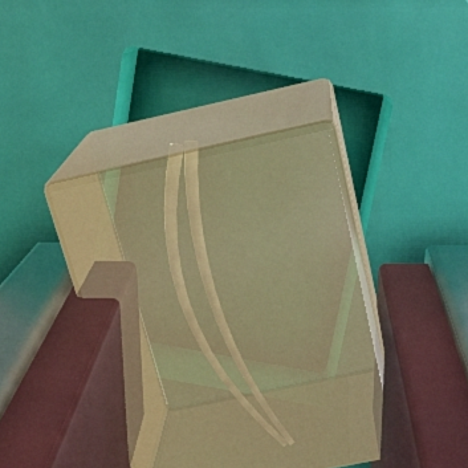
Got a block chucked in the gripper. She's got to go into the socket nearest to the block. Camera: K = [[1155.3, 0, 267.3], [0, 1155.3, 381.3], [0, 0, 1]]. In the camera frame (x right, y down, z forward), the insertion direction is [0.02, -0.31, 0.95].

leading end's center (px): (243, 253)
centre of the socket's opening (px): (230, 235)
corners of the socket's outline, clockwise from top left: (123, 44), (394, 96), (328, 408), (79, 363)
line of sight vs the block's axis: 18°
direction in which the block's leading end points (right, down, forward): [0.03, -0.40, 0.91]
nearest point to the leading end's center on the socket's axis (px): (228, 245)
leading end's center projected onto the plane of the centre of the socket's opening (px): (245, 243)
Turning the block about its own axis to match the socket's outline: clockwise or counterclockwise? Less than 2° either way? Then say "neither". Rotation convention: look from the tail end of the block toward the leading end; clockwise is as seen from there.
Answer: clockwise
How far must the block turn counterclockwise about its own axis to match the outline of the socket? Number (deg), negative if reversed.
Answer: -23
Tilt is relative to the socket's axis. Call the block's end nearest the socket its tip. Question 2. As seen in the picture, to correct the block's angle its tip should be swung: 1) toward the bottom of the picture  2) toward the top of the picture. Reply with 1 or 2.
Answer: 1
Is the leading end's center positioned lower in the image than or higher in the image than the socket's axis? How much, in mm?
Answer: lower, 0.6 mm
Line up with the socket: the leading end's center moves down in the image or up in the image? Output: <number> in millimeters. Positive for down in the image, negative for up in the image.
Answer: -0.6
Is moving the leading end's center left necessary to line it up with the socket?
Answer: yes
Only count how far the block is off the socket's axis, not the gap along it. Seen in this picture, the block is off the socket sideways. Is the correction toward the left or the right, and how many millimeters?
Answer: Toward the left, 1.0 mm
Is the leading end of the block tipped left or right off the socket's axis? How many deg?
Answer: right, 1°
